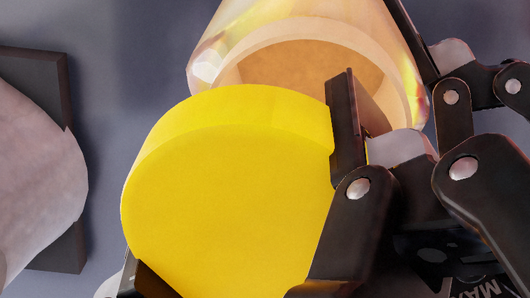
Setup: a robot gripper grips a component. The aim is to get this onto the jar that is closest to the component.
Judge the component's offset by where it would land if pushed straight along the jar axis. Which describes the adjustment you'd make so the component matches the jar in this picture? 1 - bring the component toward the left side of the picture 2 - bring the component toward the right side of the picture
2

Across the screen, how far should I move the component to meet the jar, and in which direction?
9.8 mm to the right

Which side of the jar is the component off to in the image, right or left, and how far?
Left, 9.8 mm

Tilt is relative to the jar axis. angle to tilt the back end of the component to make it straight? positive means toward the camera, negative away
+5.5°

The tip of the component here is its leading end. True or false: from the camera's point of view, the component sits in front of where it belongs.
False

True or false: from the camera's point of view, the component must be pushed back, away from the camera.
False

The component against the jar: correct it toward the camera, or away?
toward the camera
